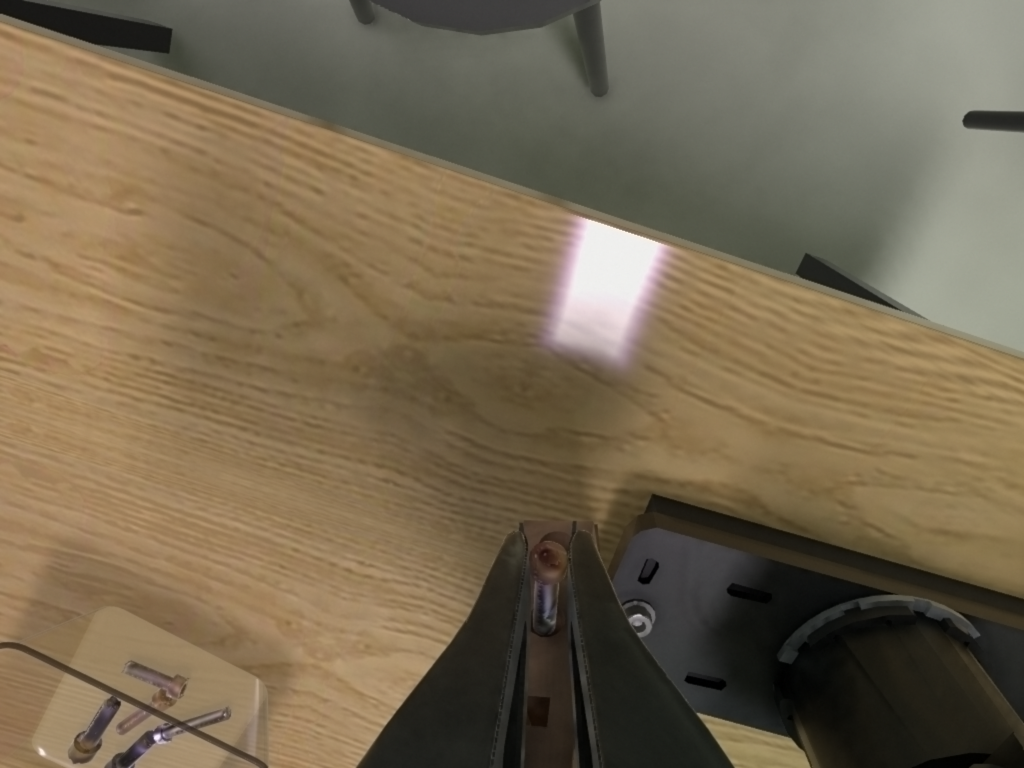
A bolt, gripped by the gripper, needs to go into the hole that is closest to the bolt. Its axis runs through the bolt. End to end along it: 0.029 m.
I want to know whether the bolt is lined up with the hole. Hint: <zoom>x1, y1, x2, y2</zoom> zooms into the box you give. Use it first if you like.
<zoom>470, 560, 610, 700</zoom>
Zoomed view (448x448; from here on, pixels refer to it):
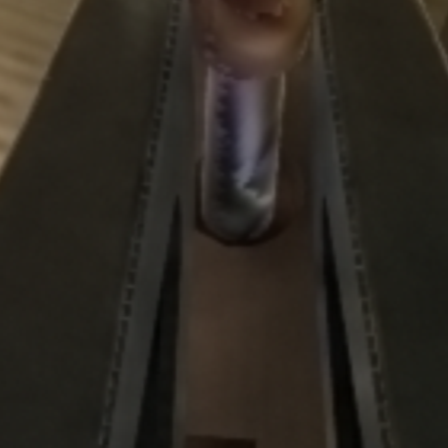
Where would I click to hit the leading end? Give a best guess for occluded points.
(237, 211)
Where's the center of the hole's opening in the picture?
(243, 191)
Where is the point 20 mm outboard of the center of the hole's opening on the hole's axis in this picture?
(206, 40)
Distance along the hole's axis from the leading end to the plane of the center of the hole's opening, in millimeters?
2.3 mm
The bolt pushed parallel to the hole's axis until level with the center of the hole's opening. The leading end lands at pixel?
(241, 227)
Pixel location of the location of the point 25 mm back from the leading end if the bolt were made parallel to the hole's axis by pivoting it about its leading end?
(189, 17)
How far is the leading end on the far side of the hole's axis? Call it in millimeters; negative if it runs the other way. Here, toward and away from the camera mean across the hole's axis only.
-3.0
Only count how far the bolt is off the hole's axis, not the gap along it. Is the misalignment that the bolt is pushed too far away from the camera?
No
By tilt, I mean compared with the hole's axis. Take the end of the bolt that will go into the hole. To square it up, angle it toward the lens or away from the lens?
Toward the lens
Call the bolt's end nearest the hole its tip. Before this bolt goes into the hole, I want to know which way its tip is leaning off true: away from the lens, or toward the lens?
Away from the lens
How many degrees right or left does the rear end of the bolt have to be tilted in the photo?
9.0° left.
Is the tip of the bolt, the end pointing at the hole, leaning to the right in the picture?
No
